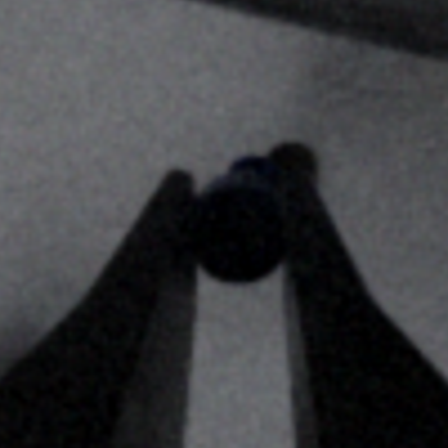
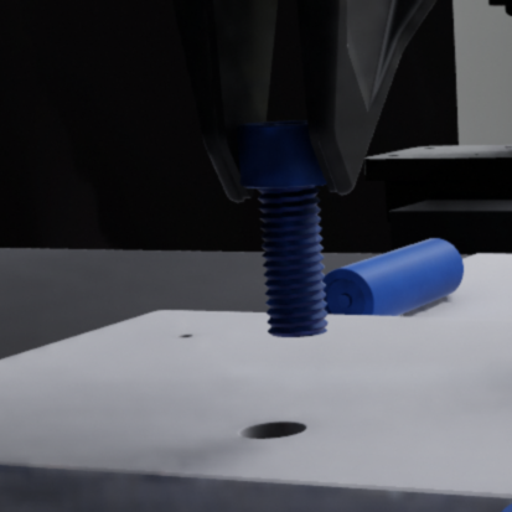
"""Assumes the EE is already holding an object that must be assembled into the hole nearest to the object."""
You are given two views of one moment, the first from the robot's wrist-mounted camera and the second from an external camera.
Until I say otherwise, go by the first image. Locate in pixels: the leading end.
(252, 181)
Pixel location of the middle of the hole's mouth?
(290, 170)
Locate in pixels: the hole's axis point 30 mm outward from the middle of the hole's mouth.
(285, 219)
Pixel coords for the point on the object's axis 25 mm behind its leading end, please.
(239, 228)
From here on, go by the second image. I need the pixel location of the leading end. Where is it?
(298, 332)
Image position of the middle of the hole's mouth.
(272, 429)
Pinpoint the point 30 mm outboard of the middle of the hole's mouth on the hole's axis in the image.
(254, 214)
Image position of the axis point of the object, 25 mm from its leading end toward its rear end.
(285, 147)
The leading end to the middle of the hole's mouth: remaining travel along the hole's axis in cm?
1.40 cm
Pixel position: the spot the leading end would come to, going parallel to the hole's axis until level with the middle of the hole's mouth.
(306, 431)
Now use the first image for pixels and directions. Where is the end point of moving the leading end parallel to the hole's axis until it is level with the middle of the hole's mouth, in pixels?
(258, 161)
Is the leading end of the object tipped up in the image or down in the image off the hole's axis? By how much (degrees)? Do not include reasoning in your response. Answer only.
up, 1 deg
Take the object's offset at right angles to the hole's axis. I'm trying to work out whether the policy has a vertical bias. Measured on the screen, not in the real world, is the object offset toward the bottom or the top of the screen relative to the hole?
Top
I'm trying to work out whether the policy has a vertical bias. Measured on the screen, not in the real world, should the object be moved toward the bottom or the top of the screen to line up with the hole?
Bottom
